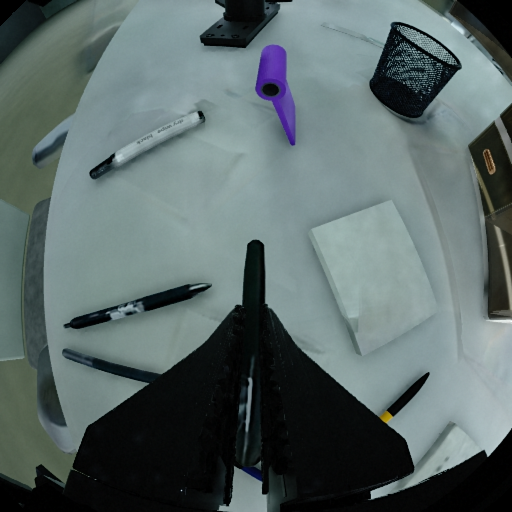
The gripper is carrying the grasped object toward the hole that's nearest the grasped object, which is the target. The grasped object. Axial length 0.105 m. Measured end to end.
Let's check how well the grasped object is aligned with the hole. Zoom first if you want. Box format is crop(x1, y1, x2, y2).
crop(120, 30, 410, 320)
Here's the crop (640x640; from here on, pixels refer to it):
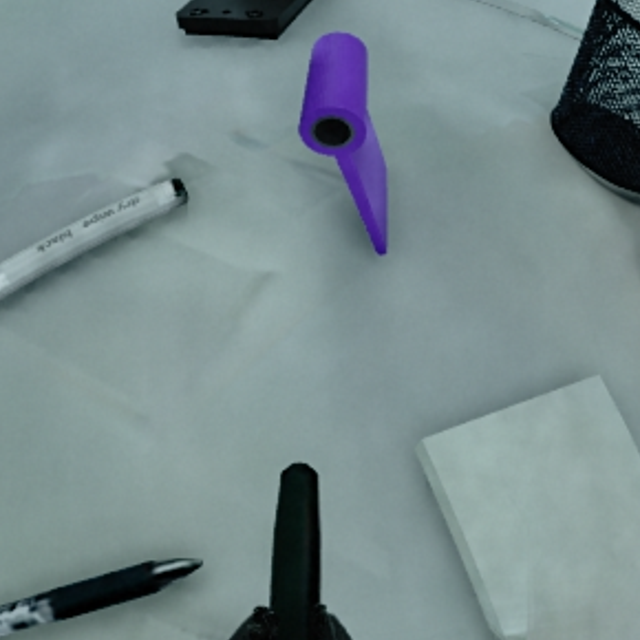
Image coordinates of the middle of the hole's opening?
(332, 132)
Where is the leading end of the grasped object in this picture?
(299, 466)
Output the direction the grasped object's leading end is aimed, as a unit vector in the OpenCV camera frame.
[0.02, -0.93, 0.37]
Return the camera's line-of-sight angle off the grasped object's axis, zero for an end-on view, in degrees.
65
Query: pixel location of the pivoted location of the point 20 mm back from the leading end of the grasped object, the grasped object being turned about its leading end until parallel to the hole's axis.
(291, 557)
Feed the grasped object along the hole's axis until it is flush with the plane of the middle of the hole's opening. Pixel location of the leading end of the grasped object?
(330, 139)
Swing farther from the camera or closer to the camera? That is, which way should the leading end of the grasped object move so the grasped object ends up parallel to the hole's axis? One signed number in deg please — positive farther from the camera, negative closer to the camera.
-9
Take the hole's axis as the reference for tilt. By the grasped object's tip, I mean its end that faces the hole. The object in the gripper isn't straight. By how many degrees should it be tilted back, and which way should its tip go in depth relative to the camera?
9°, tip toward the camera
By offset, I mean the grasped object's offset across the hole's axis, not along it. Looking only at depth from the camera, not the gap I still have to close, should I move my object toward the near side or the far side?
Toward the near side.
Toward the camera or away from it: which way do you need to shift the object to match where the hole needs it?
Toward
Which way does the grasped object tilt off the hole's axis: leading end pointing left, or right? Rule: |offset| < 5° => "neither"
neither
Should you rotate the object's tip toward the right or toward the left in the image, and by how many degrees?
Toward the right, 3°
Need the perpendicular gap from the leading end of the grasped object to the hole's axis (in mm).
3.3
